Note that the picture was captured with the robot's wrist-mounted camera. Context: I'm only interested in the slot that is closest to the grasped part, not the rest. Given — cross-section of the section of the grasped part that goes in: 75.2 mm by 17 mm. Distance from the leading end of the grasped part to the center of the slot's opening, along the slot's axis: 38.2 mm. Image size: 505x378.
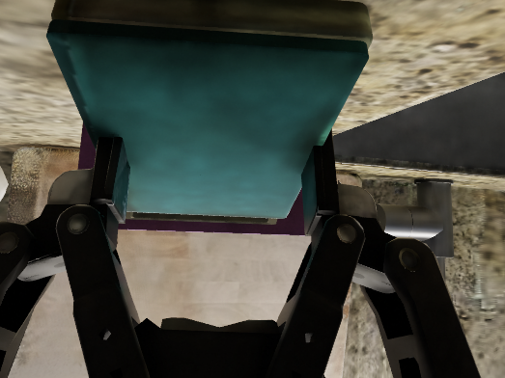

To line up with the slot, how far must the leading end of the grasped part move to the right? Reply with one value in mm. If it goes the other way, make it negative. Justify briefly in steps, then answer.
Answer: Leading end at (207, 198), slot at (203, 202)
Gap along the axis ≈ 38.2 mm
Pushed straight in, it lands at (205, 201)
Its miss has a component of 1.5 px to the right
Scale that way ≈ 1.83 px/mm
Offset = 1.5 / 1.83 = 0.8 mm
So: -0.8
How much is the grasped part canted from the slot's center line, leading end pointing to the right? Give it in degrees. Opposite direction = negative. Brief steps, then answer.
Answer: Leading end at (207, 198)
50 mm back along its center line: (209, 147)
If it were straight, that would be at (211, 192)
The difference has a component of 2.1 px to the left
At about 2.81 px/mm, that's 2.1 / 2.81 = 0.7 mm
Its rear end leans asin(0.7 / 50) = 1° that way, so its leading end points to the right
So: 1
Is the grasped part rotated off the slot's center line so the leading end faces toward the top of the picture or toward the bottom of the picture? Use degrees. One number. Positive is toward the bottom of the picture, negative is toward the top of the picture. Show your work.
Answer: Leading end at (207, 198)
50 mm back along its center line: (209, 147)
If it were straight, that would be at (211, 192)
The difference has a component of 45.5 px toward the top of the picture
At about 2.8 px/mm, that's 45.5 / 2.8 = 16.2 mm
Its rear end leans asin(16.2 / 50) = 19° that way, so its leading end points toward the bottom of the picture
So: 19
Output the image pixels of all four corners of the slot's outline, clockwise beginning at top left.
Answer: (132, 181), (274, 187), (273, 223), (129, 217)
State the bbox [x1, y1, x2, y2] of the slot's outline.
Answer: [129, 181, 274, 223]
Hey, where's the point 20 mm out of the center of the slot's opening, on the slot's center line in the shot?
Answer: (204, 200)
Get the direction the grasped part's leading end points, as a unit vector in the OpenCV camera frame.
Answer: [-0.09, 0.49, 0.87]
